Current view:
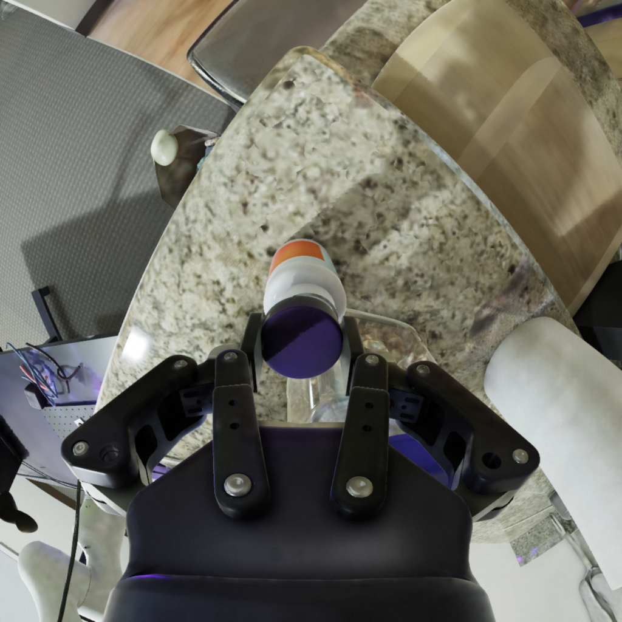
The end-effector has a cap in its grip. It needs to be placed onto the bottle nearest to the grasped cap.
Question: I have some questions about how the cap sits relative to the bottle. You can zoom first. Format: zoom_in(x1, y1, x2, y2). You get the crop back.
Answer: zoom_in(240, 270, 360, 390)
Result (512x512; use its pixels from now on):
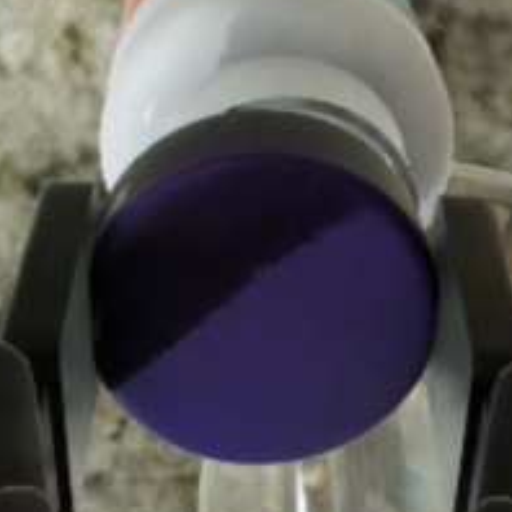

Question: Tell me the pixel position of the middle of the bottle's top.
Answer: (285, 223)

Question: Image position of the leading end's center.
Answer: (258, 262)

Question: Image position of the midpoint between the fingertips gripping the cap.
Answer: (263, 258)

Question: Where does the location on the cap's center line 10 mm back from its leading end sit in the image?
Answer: (261, 305)

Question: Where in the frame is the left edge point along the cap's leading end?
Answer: (92, 275)

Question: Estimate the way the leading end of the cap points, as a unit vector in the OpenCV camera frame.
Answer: [-0.07, -0.42, 0.91]

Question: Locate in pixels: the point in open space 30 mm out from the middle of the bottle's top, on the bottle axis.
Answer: (297, 351)

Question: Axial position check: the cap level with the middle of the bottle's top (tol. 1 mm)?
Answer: No

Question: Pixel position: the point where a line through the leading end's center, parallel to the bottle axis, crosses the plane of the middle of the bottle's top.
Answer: (256, 227)

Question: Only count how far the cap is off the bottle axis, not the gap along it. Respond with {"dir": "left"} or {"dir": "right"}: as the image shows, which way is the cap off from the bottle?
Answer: {"dir": "left"}

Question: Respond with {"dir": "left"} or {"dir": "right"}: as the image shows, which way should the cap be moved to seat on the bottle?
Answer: {"dir": "right"}

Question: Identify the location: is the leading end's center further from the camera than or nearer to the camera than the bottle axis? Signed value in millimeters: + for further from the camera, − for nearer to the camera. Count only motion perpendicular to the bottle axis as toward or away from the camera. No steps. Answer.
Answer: +0.3

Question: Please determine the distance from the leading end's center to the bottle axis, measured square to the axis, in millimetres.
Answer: 3.7 mm
